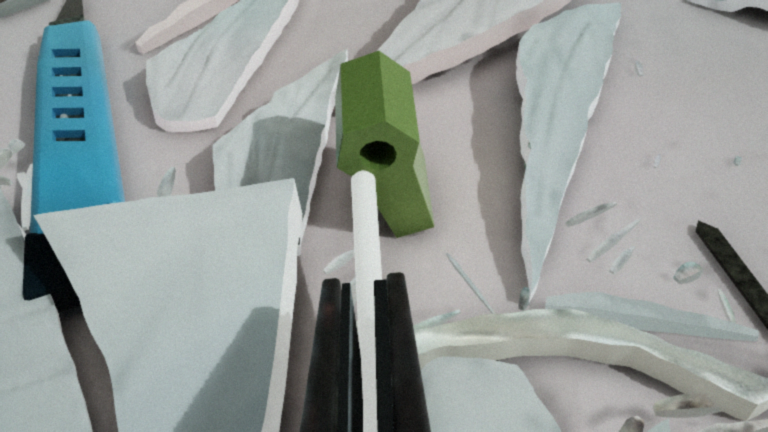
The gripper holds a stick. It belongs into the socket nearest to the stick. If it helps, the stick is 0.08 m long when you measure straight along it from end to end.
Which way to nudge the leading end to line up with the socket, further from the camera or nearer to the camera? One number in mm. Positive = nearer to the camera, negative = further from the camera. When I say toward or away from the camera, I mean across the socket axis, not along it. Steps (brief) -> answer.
Leading end at (362, 174), socket at (377, 155)
Gap along the axis ≈ 0.6 mm
Pushed straight in, it lands at (362, 173)
Its miss has a component of 16.5 px further from the camera
Scale that way ≈ 2.64 px/mm
Offset = 16.5 / 2.64 = 6.2 mm
Final answer: 6.2

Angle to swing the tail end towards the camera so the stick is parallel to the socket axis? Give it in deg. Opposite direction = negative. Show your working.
If it were straight, the stick would be seen about 42° from end-on
It's seen about 55° from end-on
Its tail end leans 55 - 42 = 13° further from the camera, so its leading end points nearer to the camera
Final answer: 13

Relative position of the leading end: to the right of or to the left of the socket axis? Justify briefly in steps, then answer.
Leading end at (362, 174), socket at (377, 155)
Gap along the axis ≈ 0.6 mm
Pushed straight in, it lands at (362, 173)
Its miss has a component of 16.2 px to the left
Scale that way ≈ 3.48 px/mm
Offset = 16.2 / 3.48 = 4.7 mm
Final answer: Left

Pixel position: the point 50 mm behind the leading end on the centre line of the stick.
(372, 333)

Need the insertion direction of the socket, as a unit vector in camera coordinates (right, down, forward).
[-0.06, -0.70, 0.71]

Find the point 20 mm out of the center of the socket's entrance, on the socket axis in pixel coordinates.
(381, 204)

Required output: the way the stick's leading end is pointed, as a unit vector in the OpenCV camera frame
[-0.06, -0.84, 0.53]
